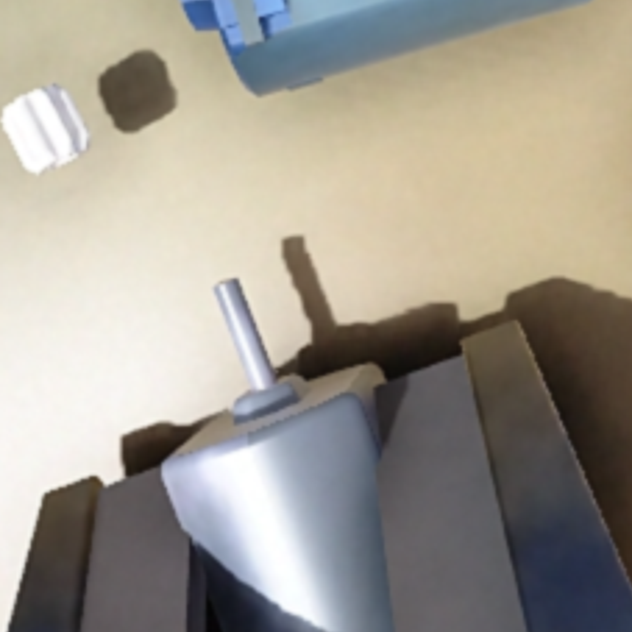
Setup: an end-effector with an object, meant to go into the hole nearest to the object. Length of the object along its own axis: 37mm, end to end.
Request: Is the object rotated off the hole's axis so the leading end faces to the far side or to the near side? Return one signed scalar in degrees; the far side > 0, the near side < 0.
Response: -1.2

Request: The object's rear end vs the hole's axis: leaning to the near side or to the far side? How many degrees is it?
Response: far side, 1.2 degrees

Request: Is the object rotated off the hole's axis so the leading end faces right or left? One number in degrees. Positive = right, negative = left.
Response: +6.2

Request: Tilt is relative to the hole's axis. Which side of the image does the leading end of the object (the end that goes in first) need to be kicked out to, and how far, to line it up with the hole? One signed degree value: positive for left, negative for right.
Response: 6.2°

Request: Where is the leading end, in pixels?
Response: (224, 279)

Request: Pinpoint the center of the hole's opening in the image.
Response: (63, 161)

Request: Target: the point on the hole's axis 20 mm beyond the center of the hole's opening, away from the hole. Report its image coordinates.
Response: (193, 412)

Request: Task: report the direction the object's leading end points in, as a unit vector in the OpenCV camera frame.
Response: [-0.36, -0.93, -0.03]

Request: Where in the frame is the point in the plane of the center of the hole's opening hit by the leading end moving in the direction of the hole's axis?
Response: (142, 122)

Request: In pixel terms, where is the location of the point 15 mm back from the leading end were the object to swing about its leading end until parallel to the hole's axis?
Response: (320, 465)
